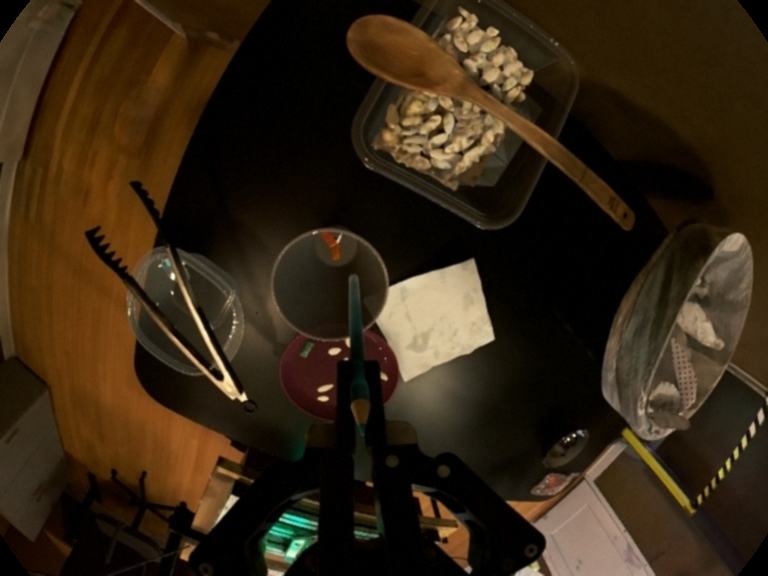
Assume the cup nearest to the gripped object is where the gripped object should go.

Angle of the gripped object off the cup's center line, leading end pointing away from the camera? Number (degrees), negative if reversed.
-1

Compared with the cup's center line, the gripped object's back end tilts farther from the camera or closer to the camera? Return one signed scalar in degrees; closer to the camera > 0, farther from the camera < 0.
-1

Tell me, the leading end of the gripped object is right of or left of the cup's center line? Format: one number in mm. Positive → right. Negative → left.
19.6

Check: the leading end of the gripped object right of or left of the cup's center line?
right

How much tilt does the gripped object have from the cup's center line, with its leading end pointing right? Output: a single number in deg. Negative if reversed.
1

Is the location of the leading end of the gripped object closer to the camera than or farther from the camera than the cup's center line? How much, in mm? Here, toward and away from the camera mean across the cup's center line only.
9.7 mm closer

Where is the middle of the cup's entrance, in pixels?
(329, 288)

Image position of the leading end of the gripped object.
(353, 278)

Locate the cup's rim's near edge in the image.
(331, 231)

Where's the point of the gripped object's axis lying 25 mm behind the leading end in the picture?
(354, 288)

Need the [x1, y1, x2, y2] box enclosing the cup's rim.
[273, 231, 386, 338]

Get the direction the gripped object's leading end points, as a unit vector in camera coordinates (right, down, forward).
[-0.10, -0.34, 0.94]

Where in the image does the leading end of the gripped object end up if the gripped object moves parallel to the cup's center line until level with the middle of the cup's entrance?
(353, 278)

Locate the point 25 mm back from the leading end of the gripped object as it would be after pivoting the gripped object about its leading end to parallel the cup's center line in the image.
(354, 288)

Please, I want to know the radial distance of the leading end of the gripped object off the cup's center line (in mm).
21.9
